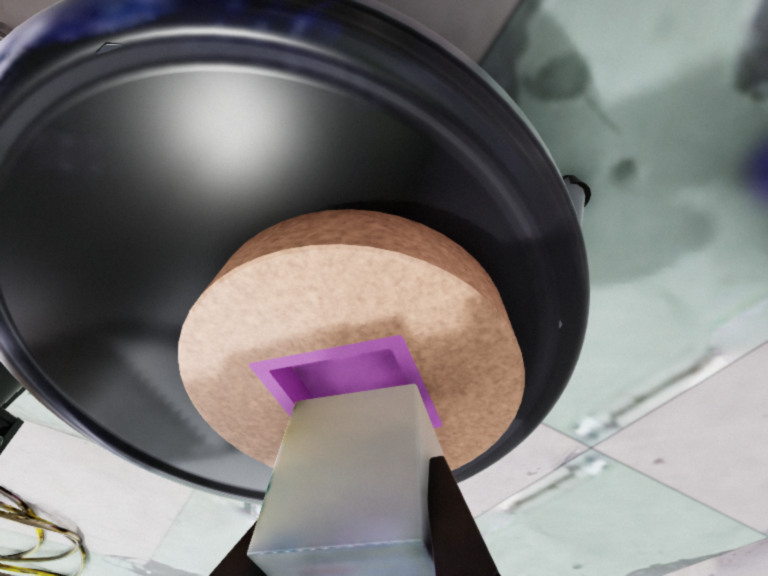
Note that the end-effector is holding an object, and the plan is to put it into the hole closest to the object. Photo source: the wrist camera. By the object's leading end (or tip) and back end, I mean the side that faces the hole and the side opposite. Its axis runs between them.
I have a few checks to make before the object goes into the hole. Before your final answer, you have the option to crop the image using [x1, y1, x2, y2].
[170, 256, 490, 576]
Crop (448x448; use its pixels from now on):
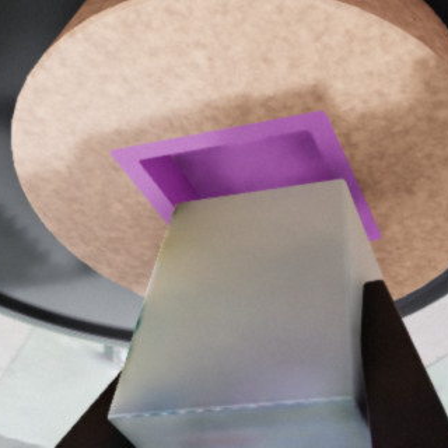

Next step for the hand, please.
Tilt the object's back end 4 deg further from the camera, pivoting on its leading end. Shift the object 8.3 mm to the left. Then push it straight in.
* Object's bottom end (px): (283, 240)
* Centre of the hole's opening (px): (252, 197)
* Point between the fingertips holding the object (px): (286, 306)
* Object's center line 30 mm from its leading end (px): (270, 380)
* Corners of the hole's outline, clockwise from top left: (138, 161), (311, 122), (357, 231), (205, 257)
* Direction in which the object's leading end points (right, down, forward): [0.05, -0.50, 0.87]
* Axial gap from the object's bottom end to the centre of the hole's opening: 11.6 mm
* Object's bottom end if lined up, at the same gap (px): (246, 238)
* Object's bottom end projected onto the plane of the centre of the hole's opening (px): (286, 199)
